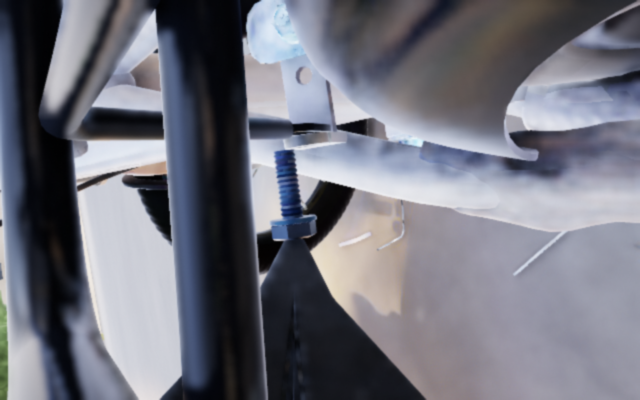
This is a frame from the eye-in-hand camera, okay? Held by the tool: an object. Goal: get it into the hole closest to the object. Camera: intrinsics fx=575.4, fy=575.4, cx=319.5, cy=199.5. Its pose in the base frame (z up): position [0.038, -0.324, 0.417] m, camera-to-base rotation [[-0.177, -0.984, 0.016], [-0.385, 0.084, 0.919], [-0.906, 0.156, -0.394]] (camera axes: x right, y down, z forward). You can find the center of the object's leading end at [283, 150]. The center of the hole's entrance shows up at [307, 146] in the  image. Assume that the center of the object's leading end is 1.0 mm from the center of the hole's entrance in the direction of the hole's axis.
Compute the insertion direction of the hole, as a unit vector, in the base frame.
[1.00, -0.06, -0.02]
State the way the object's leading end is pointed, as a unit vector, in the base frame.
[1.00, -0.07, -0.02]
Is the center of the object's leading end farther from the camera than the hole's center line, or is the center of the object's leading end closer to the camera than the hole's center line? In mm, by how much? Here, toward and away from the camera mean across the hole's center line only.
Can't tell exactly from this view: probably between 15 mm closer and 2 mm farther. A closer look or another angle would help.
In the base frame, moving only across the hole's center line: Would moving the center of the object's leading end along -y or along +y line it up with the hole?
+y
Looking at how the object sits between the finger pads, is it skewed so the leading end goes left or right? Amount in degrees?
Left, 8°
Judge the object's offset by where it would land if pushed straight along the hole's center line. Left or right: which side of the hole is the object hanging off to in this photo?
left
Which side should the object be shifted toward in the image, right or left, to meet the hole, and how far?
Right, 6 mm
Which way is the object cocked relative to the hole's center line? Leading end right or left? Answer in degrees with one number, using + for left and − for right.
0
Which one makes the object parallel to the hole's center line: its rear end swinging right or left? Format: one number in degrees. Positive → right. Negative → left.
0
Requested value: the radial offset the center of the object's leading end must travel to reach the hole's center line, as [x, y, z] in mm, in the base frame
[0.3, 7.0, -9.4]
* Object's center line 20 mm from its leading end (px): [294, 229]
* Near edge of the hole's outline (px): [307, 145]
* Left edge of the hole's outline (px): [293, 147]
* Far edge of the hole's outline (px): [307, 146]
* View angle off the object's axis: 87°
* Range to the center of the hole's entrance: 15.5 cm
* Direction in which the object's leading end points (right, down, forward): [-0.13, -0.99, -0.04]
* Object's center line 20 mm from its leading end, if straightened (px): [294, 229]
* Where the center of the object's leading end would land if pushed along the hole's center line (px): [283, 146]
